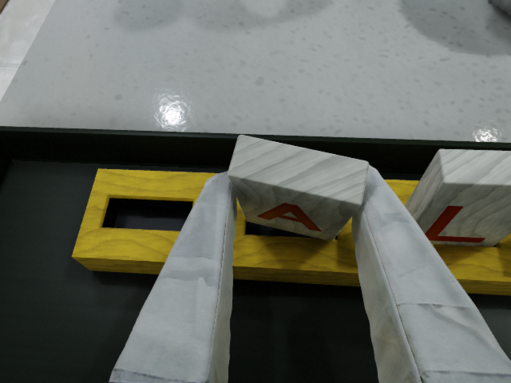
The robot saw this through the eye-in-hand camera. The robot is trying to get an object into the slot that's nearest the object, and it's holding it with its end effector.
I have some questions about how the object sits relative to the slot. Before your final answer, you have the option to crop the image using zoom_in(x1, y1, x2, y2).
zoom_in(220, 70, 450, 300)
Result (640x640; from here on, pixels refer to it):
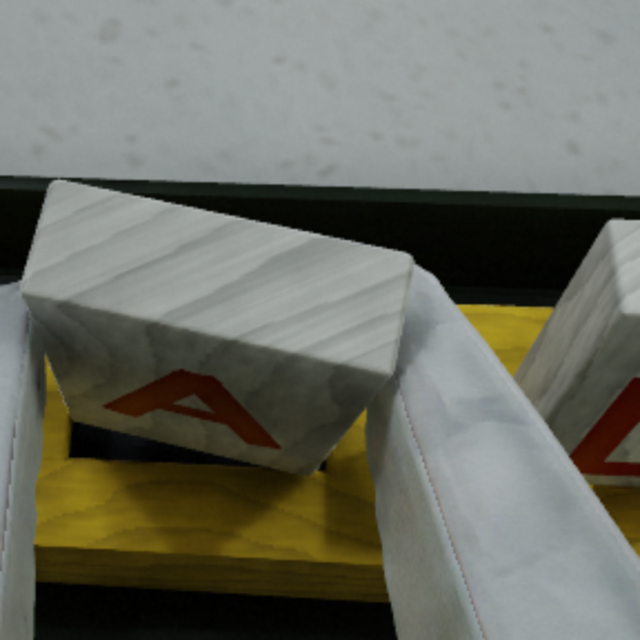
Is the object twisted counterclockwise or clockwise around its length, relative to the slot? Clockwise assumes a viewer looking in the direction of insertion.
Clockwise
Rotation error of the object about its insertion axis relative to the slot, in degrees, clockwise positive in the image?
+10.5
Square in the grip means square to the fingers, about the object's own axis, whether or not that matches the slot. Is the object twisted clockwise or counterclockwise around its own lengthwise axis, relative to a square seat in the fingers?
Clockwise
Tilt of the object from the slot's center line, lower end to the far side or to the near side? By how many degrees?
12.1 degrees to the far side
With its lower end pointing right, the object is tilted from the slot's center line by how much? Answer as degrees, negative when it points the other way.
-1.0
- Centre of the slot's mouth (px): [198, 416]
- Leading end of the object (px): [198, 407]
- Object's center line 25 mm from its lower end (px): [204, 361]
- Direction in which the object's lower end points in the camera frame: [0.06, 0.27, 0.96]
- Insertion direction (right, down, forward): [0.06, 0.47, 0.88]
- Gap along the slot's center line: 4.1 mm
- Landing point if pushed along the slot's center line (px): [197, 419]
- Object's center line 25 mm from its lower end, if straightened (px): [203, 318]
